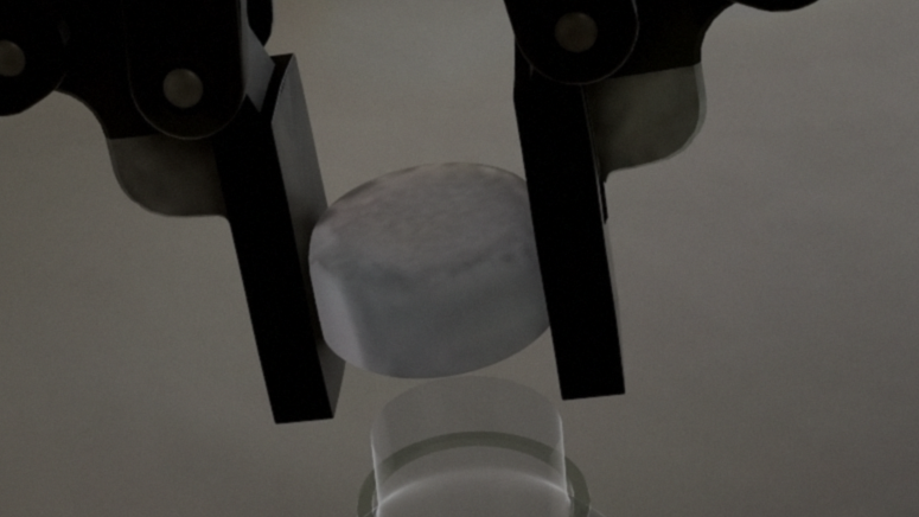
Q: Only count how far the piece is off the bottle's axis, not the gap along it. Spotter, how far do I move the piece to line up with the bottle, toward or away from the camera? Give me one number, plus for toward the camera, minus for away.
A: +2 mm
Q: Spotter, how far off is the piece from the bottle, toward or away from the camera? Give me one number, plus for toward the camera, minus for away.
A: -2 mm
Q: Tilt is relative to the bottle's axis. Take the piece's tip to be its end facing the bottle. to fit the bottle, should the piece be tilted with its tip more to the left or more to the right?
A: left
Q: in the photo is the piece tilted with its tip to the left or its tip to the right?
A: right
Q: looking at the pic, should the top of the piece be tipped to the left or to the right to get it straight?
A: right
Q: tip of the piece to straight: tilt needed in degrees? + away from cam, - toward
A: -3°
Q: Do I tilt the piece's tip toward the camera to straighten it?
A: Yes.
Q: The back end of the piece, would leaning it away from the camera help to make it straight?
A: Yes
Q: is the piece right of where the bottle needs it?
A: no
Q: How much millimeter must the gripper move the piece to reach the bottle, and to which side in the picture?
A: 1 mm to the right
